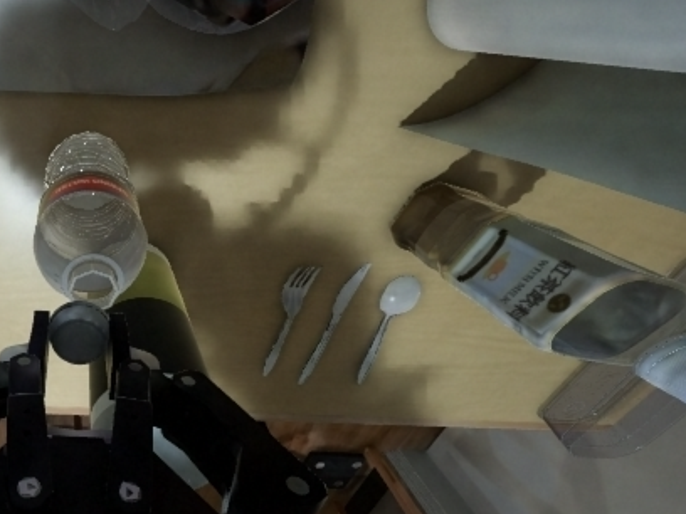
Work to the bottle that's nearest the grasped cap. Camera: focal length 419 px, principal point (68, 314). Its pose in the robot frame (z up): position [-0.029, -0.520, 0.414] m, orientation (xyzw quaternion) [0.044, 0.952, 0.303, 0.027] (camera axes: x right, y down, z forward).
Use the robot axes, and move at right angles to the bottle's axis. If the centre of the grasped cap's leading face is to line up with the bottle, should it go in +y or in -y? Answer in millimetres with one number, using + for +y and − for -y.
-9.7

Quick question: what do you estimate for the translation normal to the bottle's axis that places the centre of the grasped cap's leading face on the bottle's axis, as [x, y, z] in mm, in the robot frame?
[-7.2, -9.7, 0.0]

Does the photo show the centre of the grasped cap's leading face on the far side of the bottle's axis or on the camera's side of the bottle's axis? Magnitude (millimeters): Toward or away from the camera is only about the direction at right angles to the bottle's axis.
Far side, 10.1 mm

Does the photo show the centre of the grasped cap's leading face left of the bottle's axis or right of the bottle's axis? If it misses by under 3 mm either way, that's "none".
Left

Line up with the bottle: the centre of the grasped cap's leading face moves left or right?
Right

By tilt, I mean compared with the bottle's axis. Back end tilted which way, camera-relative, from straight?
Toward the camera.

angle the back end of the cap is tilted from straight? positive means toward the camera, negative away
+5°

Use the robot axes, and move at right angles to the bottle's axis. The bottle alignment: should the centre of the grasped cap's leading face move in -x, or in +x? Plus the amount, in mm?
-x, 7.2 mm
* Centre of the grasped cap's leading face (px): (79, 328)
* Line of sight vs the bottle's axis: 32°
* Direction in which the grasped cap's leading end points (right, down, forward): [0.03, -0.51, 0.86]
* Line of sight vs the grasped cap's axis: 32°
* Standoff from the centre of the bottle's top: 15.4 mm
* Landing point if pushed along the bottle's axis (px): (79, 309)
